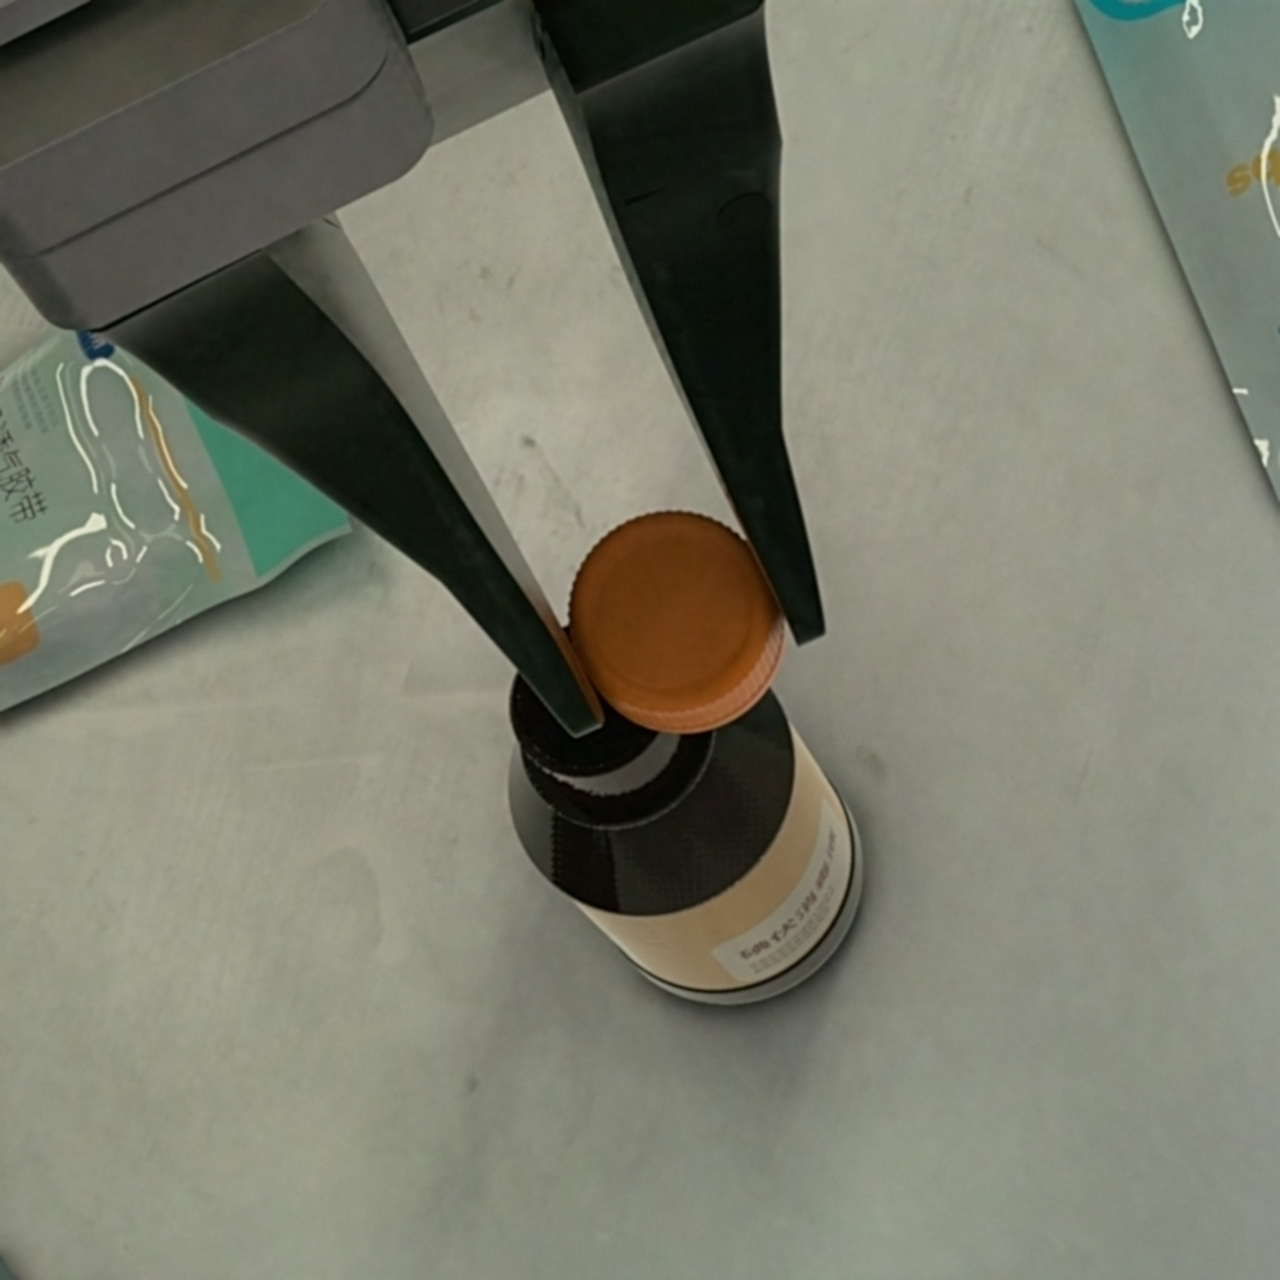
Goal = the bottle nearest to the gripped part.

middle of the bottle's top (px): (588, 697)
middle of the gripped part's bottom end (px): (683, 631)
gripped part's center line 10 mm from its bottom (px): (674, 618)
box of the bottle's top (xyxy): [508, 618, 670, 777]
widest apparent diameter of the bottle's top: 169 px
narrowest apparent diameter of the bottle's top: 152 px
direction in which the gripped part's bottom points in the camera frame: [0.13, 0.18, 0.98]
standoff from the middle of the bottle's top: 3.0 mm
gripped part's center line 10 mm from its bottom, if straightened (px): (666, 606)
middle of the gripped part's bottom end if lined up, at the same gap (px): (583, 690)
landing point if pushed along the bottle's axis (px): (688, 638)

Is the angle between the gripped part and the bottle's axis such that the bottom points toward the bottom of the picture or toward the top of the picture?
up

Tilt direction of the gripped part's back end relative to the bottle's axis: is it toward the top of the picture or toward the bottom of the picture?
down

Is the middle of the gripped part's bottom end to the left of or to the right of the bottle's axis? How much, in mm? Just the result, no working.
14.6 mm right

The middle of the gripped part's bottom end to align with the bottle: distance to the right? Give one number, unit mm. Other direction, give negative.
-14.6

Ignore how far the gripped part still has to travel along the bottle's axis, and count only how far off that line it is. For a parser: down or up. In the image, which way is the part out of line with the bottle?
up

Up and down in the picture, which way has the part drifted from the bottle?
Up

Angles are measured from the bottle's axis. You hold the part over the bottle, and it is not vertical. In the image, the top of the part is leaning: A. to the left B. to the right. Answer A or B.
B

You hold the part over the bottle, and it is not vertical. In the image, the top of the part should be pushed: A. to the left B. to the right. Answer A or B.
A
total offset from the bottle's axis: 16.5 mm
